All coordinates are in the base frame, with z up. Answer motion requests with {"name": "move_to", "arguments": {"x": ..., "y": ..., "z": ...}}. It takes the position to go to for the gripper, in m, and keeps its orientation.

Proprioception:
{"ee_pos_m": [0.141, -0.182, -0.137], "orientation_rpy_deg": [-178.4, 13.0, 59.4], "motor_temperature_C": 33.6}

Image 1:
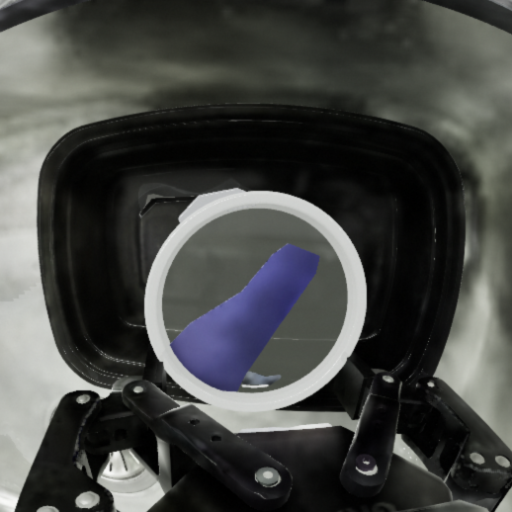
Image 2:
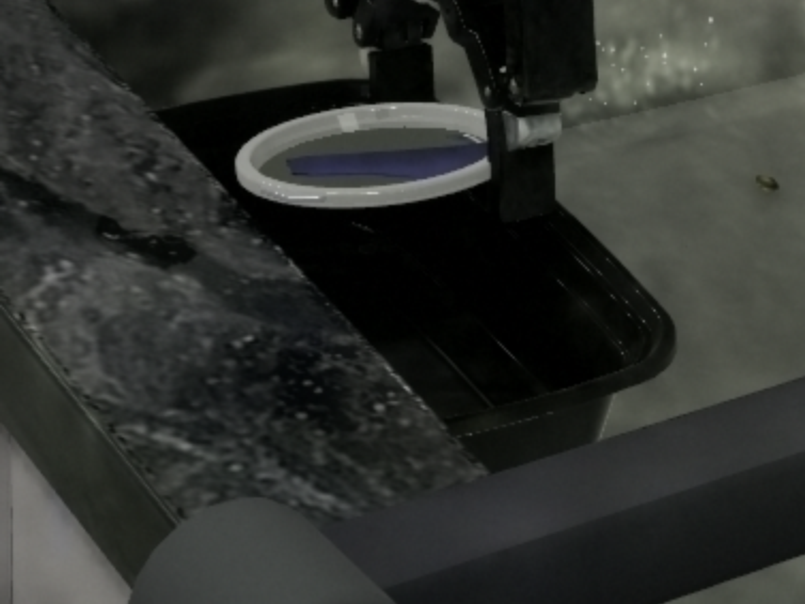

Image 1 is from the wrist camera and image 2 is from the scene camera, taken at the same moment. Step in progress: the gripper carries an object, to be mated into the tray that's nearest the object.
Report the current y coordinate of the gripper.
-0.182
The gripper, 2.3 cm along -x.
{"name": "move_to", "arguments": {"x": 0.118, "y": -0.182, "z": -0.137}}
